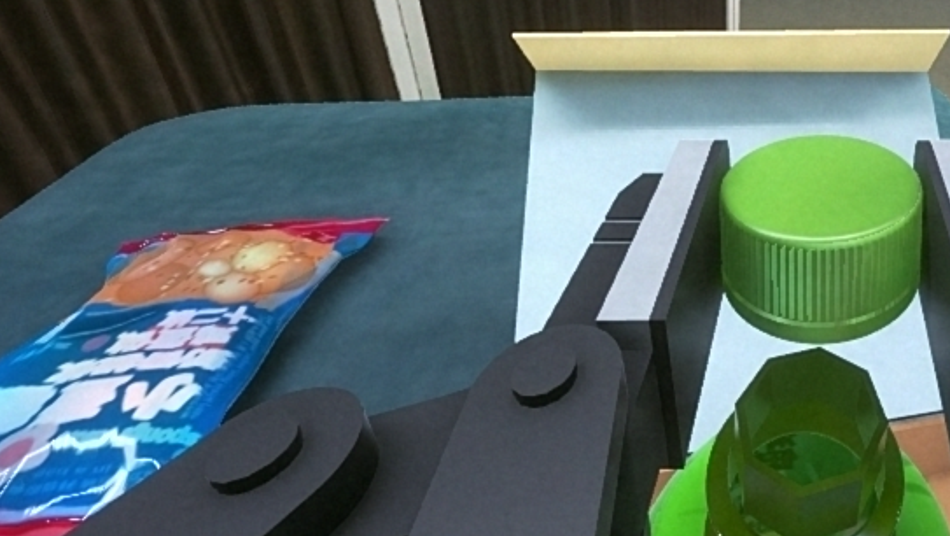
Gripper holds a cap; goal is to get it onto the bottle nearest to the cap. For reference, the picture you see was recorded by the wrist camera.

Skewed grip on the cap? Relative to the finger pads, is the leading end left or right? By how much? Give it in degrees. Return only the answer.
0°
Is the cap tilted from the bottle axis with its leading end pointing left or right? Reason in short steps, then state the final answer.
Leading end at (821, 267)
10 mm back along its center line: (821, 212)
If it were straight, that would be at (826, 215)
The difference has a component of 4.9 px left
At about 6.73 px/mm, that's 4.9 / 6.73 = 0.7 mm
Its top leans asin(0.7 / 10) = 4° that way, so its leading end points right
Answer: Right
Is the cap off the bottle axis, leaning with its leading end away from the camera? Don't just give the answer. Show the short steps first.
Leading end at (821, 267)
10 mm back along its center line: (821, 212)
If it were straight, that would be at (826, 215)
The difference has a component of 3.5 px away from the camera
At about 4.45 px/mm, that's 3.5 / 4.45 = 0.8 mm
Its top leans asin(0.8 / 10) = 5° that way, so its leading end points towards the camera
Answer: No
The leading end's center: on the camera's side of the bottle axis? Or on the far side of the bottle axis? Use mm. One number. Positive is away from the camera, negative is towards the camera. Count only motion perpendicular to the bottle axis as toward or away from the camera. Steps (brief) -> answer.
Leading end at (821, 267), bottle at (811, 413)
Gap along the axis ≈ 24.2 mm
Pushed straight on, it lands at (812, 374)
Its miss has a component of 38.4 px away from the camera
Scale that way ≈ 5.64 px/mm
Offset = 38.4 / 5.64 = 6.8 mm
Answer: 6.8
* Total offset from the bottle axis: 6.8 mm
